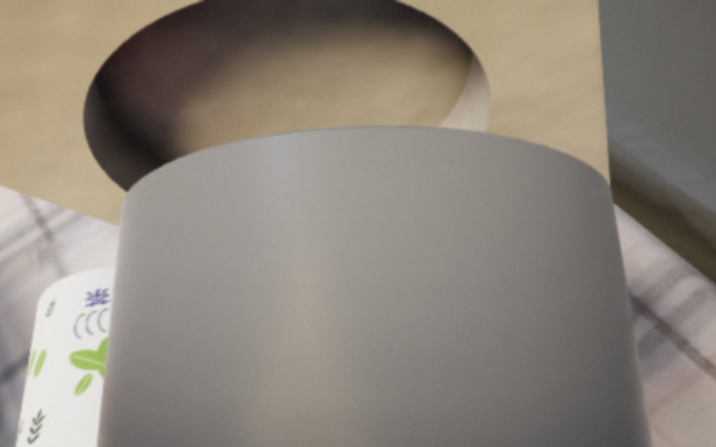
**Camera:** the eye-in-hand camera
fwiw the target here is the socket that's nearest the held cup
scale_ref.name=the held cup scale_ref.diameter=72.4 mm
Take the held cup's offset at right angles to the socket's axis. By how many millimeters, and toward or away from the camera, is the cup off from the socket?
5.6 mm toward the camera.
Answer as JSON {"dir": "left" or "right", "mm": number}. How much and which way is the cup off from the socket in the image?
{"dir": "right", "mm": 9.6}
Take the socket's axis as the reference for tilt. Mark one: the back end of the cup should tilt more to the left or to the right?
right
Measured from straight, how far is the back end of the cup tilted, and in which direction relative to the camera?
8°, away from the camera
